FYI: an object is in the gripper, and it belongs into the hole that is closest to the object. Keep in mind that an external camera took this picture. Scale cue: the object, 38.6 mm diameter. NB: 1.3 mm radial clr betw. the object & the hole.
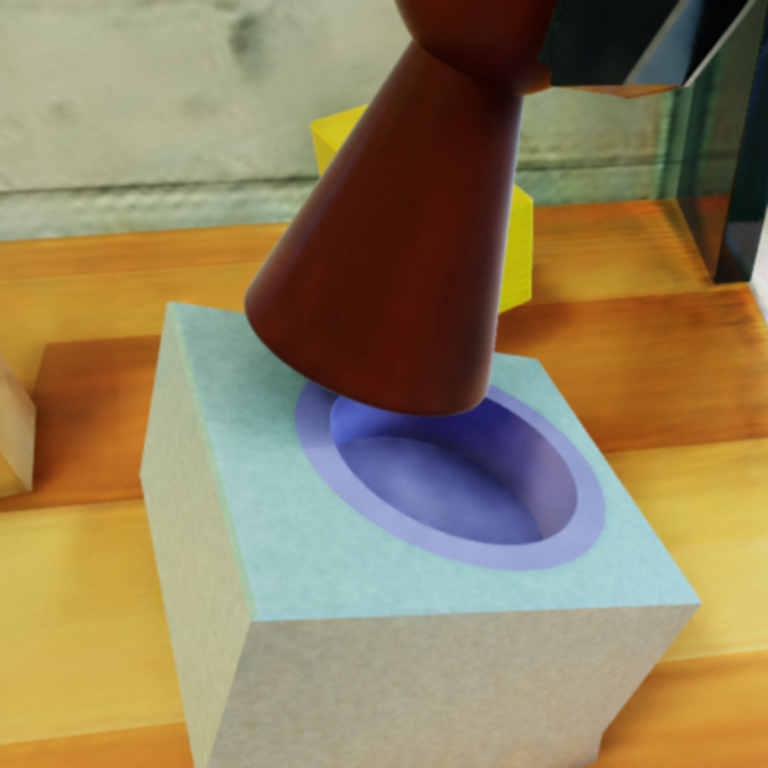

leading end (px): (370,345)
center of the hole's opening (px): (459,453)
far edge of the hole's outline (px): (476,392)
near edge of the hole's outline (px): (438,530)
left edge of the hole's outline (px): (334,402)

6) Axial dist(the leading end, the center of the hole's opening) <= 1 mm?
no
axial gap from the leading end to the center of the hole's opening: 7.9 mm
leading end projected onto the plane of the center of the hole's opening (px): (356,387)

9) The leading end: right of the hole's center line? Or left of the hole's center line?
left

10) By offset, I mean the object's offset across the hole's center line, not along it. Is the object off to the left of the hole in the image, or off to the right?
It's off to the left.

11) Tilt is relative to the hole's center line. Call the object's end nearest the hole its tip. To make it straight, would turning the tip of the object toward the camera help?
No

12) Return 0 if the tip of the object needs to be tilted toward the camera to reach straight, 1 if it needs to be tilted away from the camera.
1

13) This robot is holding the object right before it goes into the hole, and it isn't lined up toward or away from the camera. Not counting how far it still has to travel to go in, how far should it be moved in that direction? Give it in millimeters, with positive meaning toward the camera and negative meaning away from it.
+6.9 mm

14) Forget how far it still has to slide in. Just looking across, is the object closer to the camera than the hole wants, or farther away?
farther away

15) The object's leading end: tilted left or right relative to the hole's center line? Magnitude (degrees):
0.9 degrees left
